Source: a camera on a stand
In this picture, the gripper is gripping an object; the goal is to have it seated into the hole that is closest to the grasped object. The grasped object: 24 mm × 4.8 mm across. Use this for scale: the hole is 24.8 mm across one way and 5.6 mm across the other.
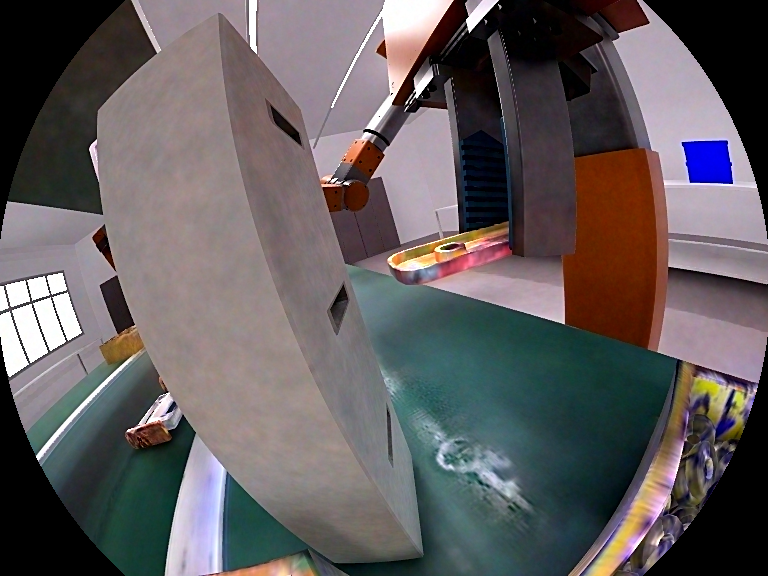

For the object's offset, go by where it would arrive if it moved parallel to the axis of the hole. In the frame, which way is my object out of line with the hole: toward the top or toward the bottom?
top
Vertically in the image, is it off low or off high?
High
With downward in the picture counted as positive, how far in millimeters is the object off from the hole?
-4.8 mm
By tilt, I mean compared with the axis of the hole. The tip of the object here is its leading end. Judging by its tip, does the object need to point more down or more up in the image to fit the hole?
up
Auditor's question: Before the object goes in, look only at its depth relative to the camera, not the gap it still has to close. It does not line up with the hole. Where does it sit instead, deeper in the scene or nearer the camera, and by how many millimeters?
Deeper in the scene, 6.3 mm
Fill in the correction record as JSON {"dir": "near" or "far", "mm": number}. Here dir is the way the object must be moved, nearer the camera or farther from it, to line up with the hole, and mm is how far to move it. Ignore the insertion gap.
{"dir": "near", "mm": 6.3}
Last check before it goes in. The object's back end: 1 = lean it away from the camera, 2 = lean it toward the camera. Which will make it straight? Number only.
2
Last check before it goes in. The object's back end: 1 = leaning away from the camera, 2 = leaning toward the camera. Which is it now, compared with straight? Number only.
1
